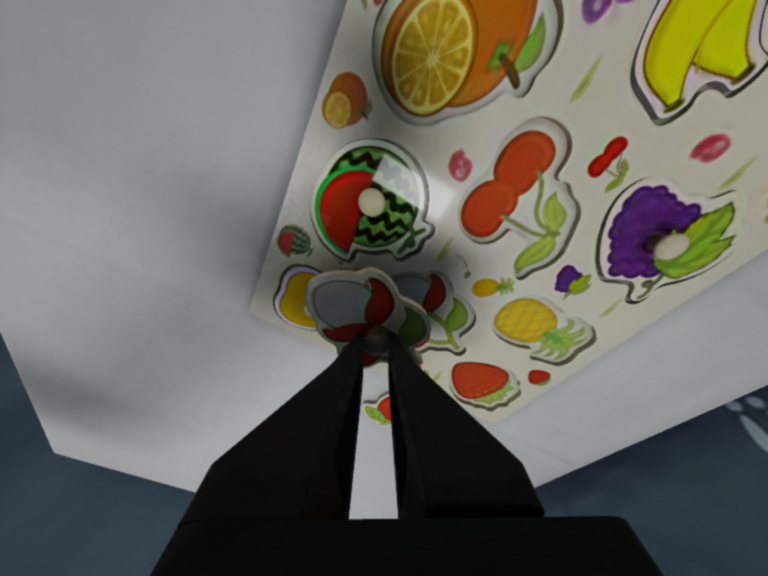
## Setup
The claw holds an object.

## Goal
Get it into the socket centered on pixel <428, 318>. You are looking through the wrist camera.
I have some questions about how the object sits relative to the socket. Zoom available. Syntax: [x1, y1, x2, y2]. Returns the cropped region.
[180, 90, 530, 440]
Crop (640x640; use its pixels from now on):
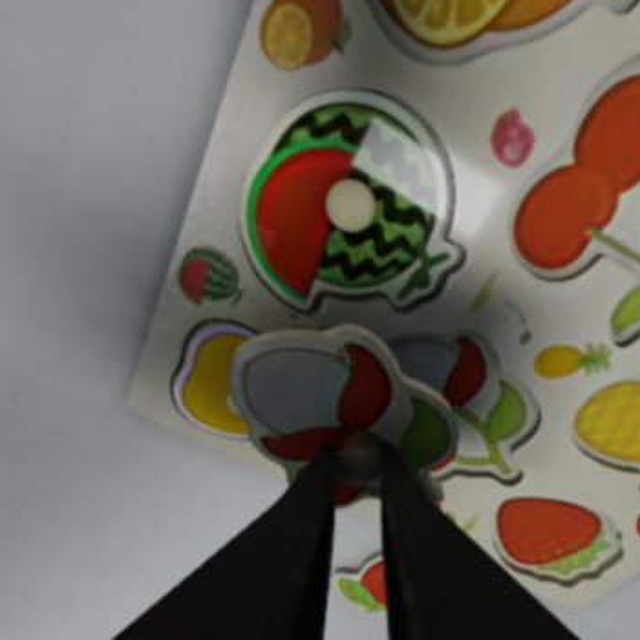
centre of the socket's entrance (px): [454, 416]
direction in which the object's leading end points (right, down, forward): [-0.01, -0.57, 0.82]
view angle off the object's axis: 44°
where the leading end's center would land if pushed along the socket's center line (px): [363, 373]
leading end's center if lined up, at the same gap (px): [465, 478]
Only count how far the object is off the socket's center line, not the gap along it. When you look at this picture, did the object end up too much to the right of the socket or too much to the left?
left
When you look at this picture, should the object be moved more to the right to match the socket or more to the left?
right
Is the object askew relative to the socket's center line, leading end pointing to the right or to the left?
left
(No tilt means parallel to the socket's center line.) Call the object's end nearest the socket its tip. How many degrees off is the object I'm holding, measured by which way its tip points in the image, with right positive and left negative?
-4°
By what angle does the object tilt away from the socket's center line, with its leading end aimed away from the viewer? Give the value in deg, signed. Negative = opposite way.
-6
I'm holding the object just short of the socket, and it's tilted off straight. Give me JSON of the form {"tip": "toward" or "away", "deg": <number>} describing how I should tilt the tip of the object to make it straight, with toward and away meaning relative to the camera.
{"tip": "away", "deg": 6}
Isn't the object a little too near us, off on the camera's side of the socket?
Yes
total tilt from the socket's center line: 7°
